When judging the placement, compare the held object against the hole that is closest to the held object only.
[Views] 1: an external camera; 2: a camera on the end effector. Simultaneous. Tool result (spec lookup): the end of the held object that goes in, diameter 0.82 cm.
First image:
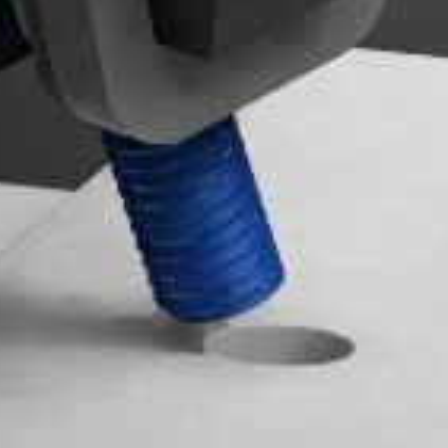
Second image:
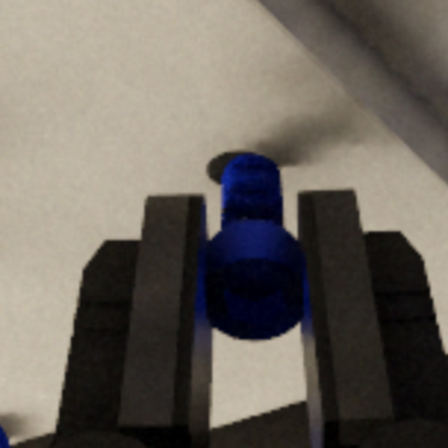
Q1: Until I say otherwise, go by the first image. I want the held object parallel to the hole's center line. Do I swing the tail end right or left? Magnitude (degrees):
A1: 18 degrees right
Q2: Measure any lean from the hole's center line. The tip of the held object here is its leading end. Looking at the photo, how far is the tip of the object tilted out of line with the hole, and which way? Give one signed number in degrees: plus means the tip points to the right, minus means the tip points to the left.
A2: 18°
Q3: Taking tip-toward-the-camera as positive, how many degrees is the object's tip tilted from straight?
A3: -15 degrees
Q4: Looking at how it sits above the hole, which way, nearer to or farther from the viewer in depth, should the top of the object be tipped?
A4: Away from the viewer
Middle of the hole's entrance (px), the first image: (279, 343)
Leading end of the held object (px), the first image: (220, 288)
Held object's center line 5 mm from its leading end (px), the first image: (198, 219)
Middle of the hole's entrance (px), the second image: (238, 170)
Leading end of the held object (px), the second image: (251, 176)
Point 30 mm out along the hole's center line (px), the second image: (242, 357)
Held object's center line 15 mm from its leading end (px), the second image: (253, 237)
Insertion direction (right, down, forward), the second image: [-0.07, -0.79, 0.61]
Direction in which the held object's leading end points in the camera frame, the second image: [-0.08, -0.49, 0.87]
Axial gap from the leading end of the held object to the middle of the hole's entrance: 3.6 mm
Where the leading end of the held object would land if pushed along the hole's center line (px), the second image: (251, 156)
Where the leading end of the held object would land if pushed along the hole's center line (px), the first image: (218, 344)
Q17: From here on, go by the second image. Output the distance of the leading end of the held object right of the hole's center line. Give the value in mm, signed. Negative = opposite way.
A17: 1.8
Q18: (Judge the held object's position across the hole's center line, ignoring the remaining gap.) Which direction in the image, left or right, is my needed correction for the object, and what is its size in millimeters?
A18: Left, 1.8 mm
